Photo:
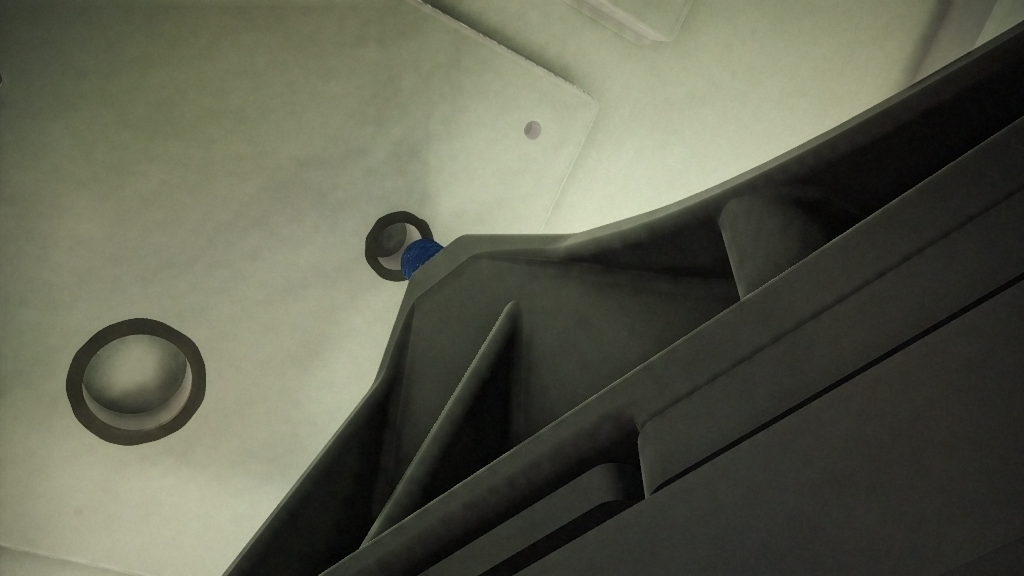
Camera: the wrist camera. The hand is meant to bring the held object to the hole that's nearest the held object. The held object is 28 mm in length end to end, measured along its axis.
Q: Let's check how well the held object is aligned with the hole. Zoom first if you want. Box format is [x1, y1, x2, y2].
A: [370, 180, 490, 300]
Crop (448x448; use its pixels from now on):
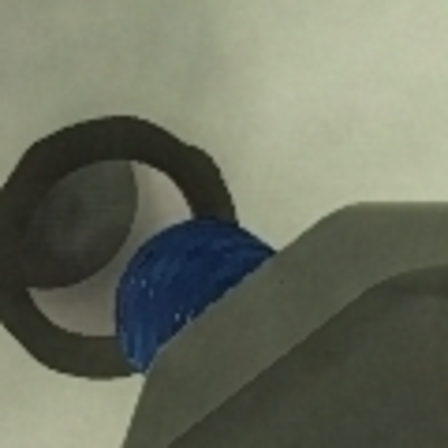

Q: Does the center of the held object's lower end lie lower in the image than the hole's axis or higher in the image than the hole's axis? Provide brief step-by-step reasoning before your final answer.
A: Leading end at (194, 302), hole at (112, 250)
Gap along the axis ≈ 5.2 mm
Pushed straight in, it lands at (159, 274)
Its miss has a component of 28.5 px down in the image
Scale that way ≈ 20.38 px/mm
Offset = 28.5 / 20.38 = 1.4 mm
Answer: lower
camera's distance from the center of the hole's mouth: 18.5 cm
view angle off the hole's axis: 23 degrees
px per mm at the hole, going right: 20.4
